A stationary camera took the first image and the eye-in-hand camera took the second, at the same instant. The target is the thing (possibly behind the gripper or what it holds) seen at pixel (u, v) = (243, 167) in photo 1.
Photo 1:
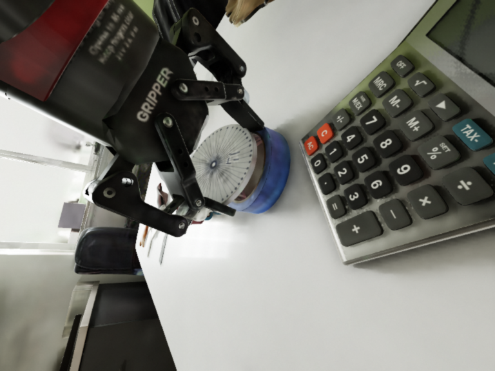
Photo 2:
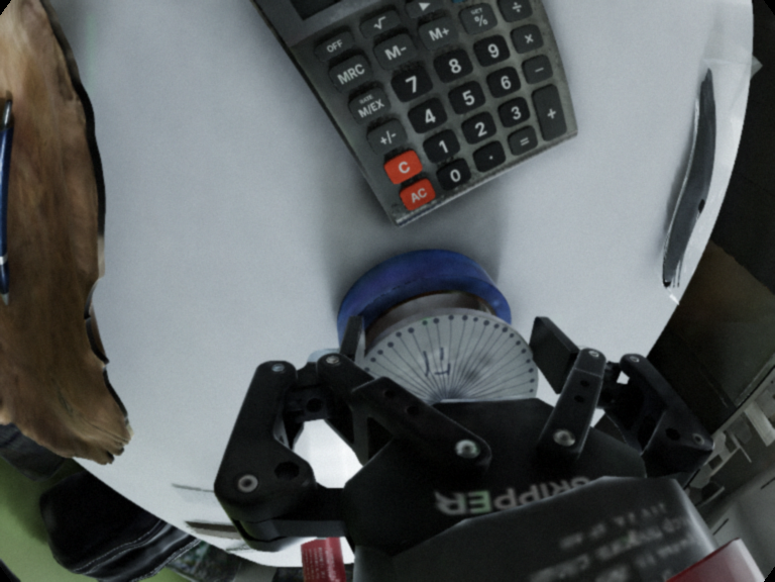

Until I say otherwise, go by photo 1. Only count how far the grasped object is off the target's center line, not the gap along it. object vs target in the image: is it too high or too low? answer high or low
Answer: low
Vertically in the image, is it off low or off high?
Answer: Low
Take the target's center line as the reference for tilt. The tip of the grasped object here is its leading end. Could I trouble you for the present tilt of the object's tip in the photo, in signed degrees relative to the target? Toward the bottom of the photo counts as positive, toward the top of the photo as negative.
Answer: +14°
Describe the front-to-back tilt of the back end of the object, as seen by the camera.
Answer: Leaning toward the camera
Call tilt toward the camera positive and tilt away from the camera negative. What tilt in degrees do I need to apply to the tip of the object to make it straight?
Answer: +15°
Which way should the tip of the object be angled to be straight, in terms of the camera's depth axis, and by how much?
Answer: Toward the camera, 15°
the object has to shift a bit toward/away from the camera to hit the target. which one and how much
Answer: toward, 14.2 mm
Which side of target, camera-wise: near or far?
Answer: Far.
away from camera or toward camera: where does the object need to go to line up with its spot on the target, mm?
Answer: toward camera, 14.2 mm
